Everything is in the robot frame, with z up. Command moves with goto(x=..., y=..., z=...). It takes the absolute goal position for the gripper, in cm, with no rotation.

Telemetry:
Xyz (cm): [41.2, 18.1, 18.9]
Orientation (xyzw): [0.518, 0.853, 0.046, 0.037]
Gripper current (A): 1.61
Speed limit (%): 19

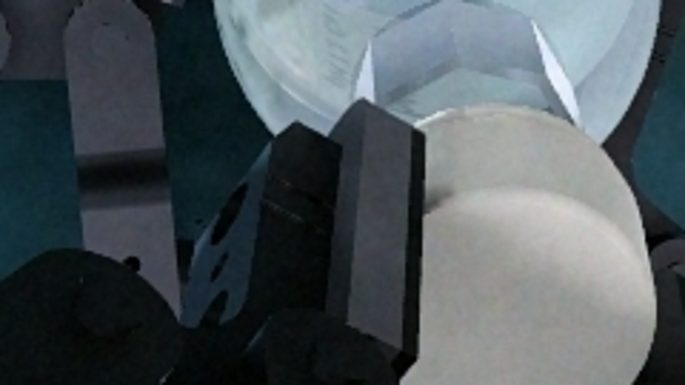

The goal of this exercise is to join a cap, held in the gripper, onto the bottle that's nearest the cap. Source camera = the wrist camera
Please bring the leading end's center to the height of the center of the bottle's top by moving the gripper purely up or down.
goto(x=41.2, y=18.1, z=18.0)
